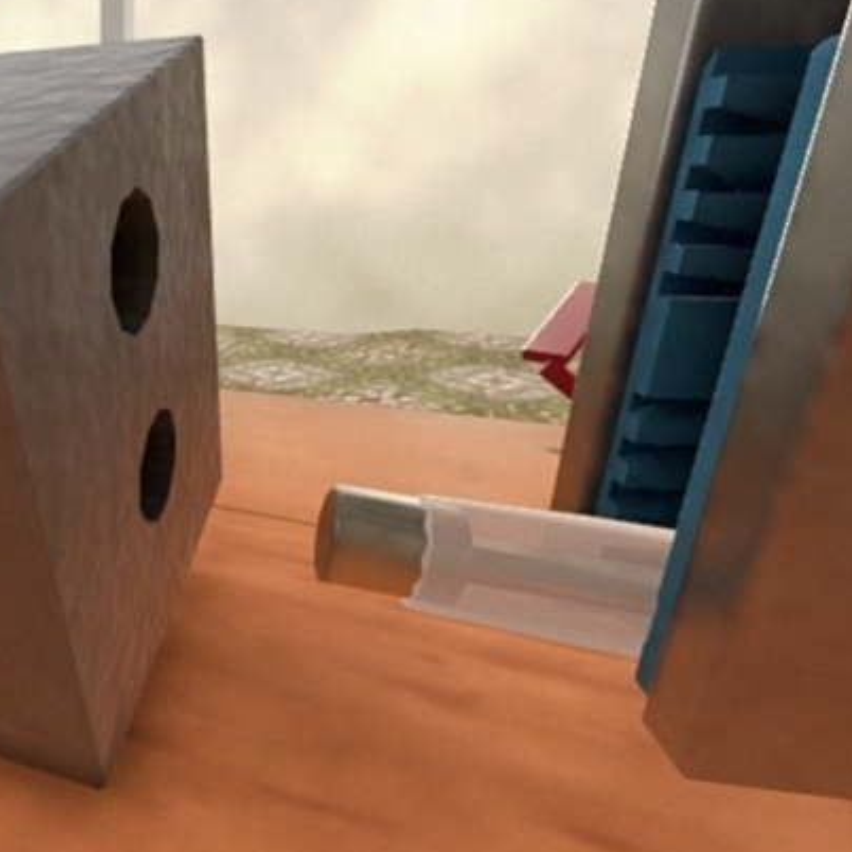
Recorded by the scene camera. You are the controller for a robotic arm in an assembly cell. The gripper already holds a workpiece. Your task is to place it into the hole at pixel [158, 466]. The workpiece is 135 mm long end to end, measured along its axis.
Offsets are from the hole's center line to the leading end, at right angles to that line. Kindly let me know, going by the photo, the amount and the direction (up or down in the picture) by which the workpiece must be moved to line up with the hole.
Up, 4.0 mm

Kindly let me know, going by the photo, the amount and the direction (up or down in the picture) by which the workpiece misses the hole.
Down, 4.0 mm

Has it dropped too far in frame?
Yes

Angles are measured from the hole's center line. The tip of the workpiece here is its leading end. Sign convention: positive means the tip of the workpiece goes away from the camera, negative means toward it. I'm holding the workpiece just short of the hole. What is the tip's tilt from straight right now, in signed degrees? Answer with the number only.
-15

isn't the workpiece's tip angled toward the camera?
yes

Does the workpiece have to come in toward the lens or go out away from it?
out

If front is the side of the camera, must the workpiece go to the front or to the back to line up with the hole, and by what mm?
To the back, 9.1 mm.

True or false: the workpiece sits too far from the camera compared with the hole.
False
